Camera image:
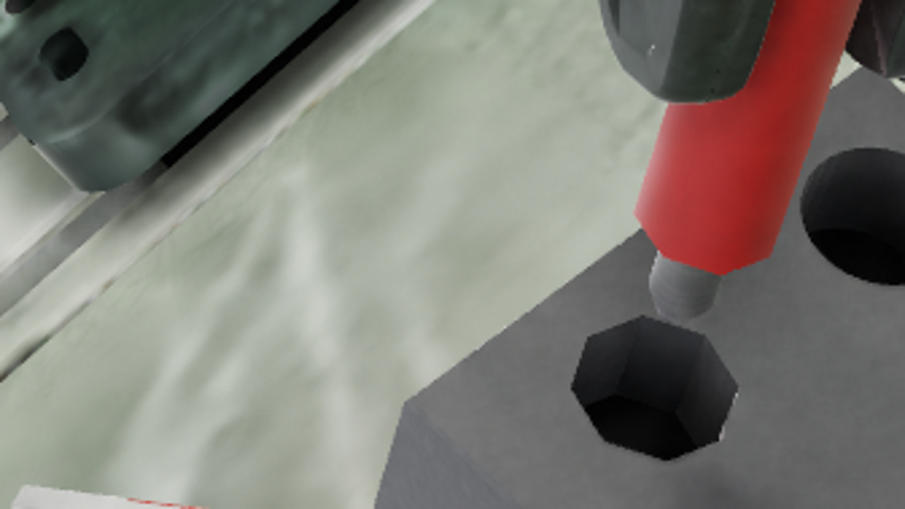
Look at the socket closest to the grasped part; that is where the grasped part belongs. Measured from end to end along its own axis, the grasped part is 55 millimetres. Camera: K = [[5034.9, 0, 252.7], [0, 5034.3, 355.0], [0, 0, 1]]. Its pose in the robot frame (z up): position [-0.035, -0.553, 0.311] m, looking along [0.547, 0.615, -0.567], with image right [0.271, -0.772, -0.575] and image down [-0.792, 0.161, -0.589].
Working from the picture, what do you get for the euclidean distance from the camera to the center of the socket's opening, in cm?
44.2 cm

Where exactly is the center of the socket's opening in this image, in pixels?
(655, 387)

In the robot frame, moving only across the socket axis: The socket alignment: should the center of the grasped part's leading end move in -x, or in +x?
-x

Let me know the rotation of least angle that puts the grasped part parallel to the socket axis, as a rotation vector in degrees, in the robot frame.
[1, -3, -3]

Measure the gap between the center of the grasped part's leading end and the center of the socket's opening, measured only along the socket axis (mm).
10.4 mm

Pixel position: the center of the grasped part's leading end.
(676, 308)

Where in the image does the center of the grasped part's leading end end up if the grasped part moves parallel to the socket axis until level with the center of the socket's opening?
(652, 373)

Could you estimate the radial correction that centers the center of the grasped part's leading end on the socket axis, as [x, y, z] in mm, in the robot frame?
[-1.4, -0.4, -0.4]

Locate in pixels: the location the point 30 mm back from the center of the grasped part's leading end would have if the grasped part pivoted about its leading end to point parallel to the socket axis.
(750, 108)

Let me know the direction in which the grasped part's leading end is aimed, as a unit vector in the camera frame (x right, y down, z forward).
[-0.13, 0.59, 0.80]

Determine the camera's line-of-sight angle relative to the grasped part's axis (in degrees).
39.1°

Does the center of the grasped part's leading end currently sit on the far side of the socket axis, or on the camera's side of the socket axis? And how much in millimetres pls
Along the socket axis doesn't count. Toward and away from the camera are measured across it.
far side, 1.4 mm

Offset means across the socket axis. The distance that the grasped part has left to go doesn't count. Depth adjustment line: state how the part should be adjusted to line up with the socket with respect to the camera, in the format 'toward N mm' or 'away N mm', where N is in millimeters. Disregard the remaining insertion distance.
toward 1.4 mm

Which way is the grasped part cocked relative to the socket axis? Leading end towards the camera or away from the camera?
towards

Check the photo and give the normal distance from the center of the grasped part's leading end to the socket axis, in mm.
1.5 mm
